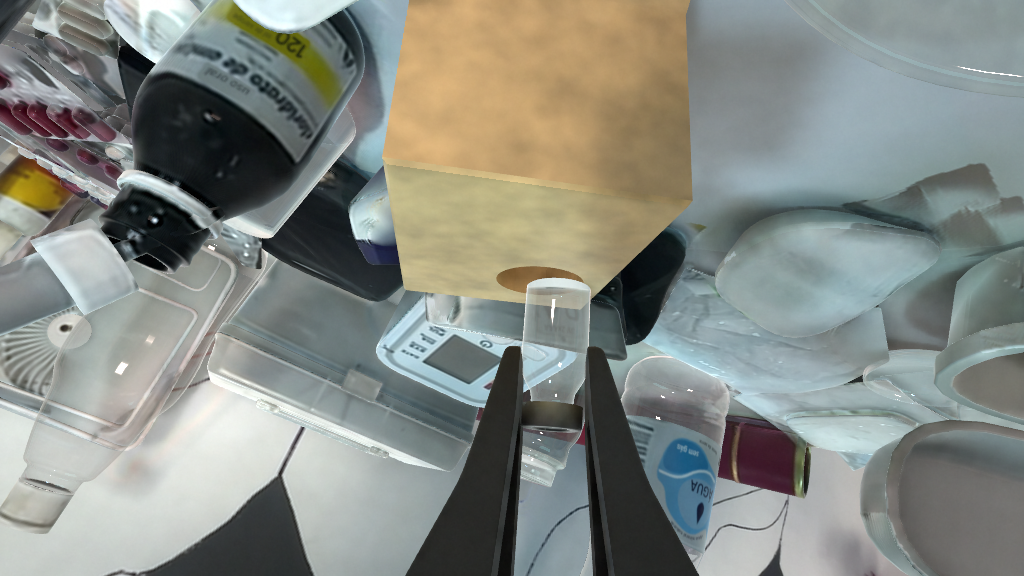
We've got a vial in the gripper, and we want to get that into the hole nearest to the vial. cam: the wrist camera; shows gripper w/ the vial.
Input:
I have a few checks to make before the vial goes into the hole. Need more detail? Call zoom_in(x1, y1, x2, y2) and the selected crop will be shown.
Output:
zoom_in(430, 200, 680, 450)
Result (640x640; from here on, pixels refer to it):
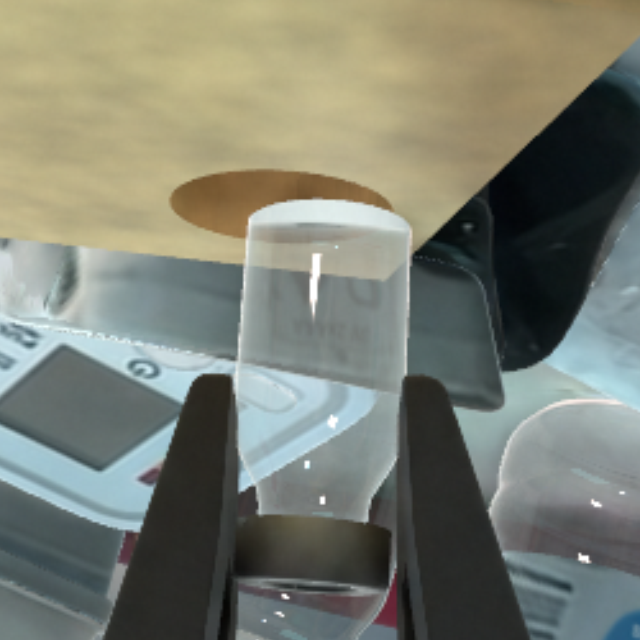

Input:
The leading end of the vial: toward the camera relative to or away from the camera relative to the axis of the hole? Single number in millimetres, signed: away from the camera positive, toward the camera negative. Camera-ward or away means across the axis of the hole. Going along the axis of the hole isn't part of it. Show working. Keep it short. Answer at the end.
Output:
Leading end at [329, 228], hole at [280, 209]
Gap along the axis ≈ 0.5 mm
Pushed straight in, it lands at [329, 223]
Its miss has a component of 11.3 px away from the camera
Scale that way ≈ 3.28 px/mm
Offset = 11.3 / 3.28 = 3.4 mm
So: 3.4

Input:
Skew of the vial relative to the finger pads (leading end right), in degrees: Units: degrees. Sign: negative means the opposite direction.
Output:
3
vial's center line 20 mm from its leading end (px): [317, 429]
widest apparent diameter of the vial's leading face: 163 px
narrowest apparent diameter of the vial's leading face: 55 px
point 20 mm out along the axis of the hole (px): [268, 415]
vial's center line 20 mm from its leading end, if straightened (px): [319, 430]
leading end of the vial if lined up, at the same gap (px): [280, 214]
